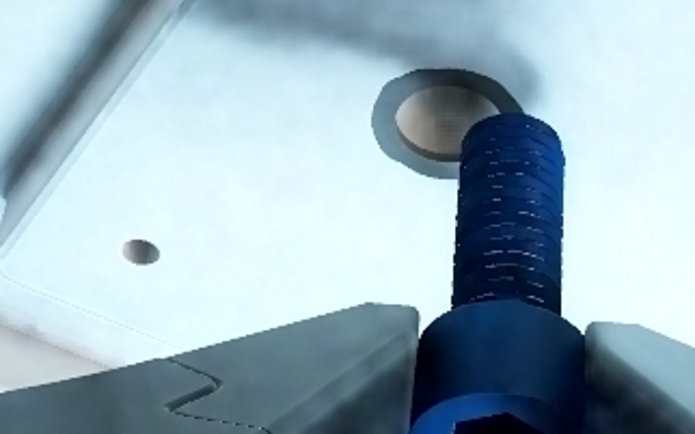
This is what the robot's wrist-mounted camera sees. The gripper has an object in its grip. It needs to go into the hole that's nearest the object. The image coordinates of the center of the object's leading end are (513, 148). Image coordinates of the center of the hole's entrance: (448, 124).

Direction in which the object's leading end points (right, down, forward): [0.02, -0.73, 0.68]
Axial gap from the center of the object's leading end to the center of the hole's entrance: 5.3 mm
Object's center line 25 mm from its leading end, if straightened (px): (505, 402)
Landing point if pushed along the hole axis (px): (514, 101)

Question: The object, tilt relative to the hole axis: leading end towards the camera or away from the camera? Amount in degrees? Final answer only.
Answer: Towards, 2 deg

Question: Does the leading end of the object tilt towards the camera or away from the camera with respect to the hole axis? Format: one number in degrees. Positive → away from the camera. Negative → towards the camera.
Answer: -2

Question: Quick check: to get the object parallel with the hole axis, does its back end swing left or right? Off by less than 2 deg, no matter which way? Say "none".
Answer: none

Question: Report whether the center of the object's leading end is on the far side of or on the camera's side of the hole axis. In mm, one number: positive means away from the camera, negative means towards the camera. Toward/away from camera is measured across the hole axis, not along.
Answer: -3.1

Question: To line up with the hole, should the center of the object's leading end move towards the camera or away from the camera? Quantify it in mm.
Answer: Away, 3.1 mm
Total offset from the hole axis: 6.1 mm
